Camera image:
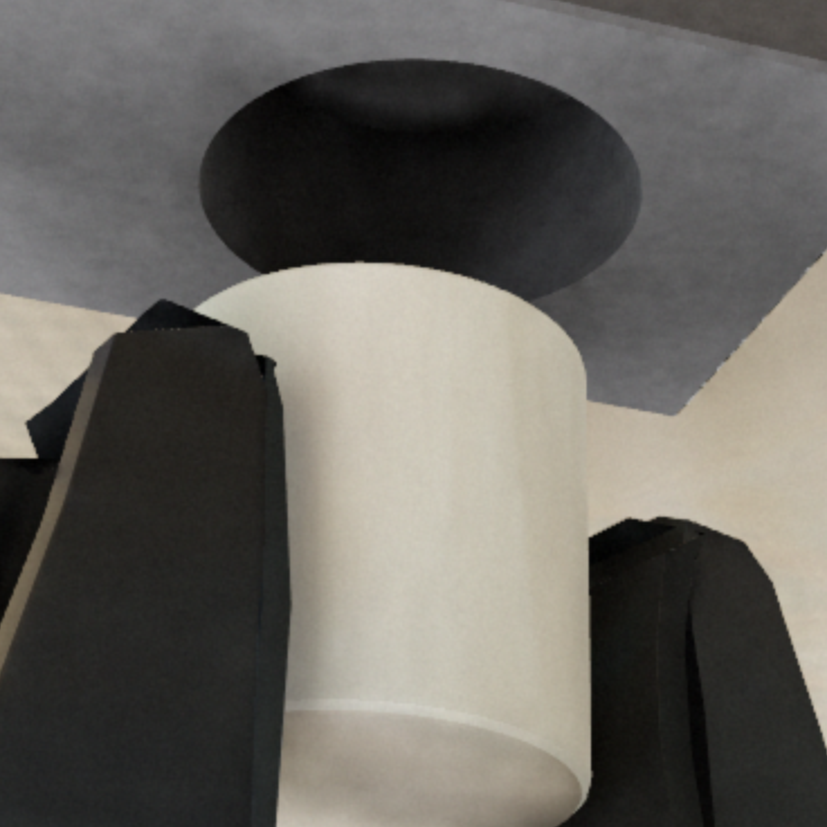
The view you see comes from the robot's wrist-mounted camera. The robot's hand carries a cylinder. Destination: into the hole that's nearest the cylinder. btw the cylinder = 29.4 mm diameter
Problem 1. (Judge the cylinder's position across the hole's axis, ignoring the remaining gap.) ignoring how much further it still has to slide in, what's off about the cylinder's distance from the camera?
it's too far
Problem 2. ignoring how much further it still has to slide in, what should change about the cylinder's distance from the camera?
make it closer
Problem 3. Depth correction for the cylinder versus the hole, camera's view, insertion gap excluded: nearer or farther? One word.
nearer
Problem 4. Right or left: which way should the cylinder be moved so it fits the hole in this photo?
right
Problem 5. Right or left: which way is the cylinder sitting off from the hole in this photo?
left
